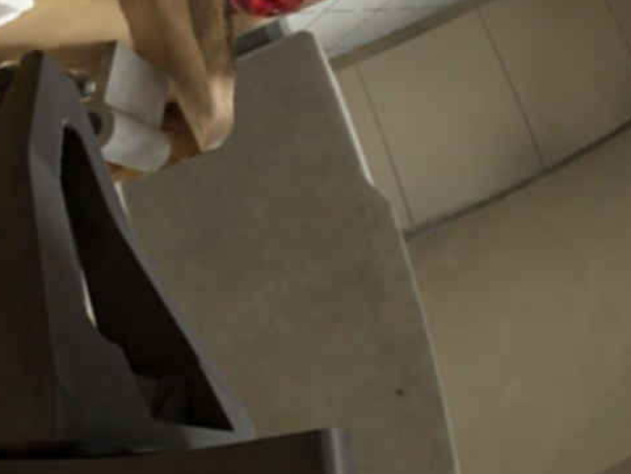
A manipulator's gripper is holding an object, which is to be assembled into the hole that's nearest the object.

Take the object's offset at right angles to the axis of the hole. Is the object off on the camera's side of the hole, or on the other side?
the camera's side

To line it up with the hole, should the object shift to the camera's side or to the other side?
the other side

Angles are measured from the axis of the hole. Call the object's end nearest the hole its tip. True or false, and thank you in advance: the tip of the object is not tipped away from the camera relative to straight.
False

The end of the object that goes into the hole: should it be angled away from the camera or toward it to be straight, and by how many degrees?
Toward the camera, 7°

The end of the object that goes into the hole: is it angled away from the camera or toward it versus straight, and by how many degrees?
Away from the camera, 7°

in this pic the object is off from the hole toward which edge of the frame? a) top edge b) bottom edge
a

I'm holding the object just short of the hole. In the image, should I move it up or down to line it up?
down

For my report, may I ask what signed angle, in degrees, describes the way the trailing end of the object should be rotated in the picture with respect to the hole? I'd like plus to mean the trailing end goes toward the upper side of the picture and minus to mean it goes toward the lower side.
+8°
